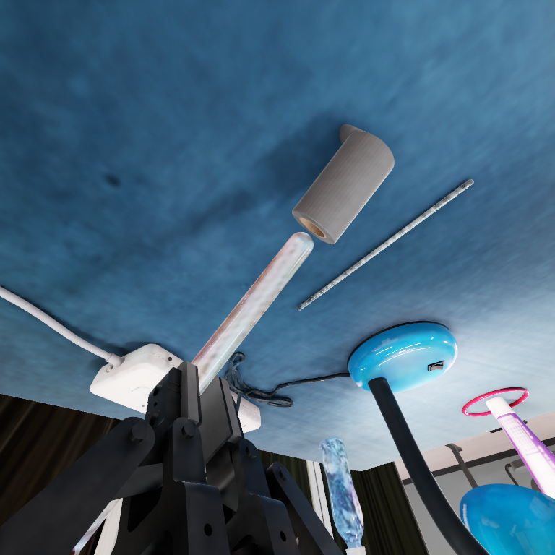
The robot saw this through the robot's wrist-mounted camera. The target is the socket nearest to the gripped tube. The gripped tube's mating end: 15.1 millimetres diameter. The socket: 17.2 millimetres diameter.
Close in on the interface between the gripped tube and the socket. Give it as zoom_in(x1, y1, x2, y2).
zoom_in(210, 190, 340, 320)
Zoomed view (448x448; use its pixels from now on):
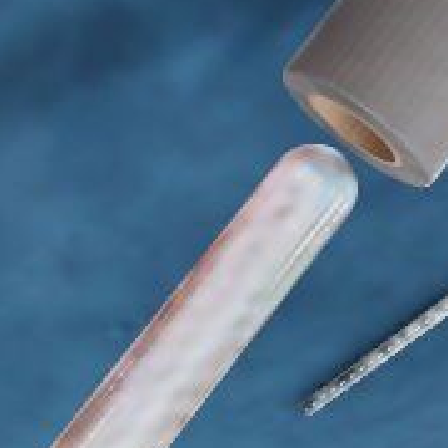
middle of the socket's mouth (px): (354,130)
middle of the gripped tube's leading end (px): (339,155)
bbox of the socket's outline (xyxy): [314, 98, 395, 162]
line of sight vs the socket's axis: 77 deg
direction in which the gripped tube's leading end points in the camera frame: [0.61, -0.78, 0.12]
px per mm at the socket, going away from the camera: 1.3
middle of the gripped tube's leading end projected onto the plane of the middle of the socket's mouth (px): (355,134)
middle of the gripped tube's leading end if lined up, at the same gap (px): (338,151)
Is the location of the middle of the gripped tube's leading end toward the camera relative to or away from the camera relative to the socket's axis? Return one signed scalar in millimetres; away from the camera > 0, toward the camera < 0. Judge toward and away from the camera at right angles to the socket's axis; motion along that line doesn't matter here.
2.2
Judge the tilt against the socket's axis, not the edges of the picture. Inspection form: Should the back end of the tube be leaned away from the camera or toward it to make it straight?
The back end should be leaned 8° away from the camera.
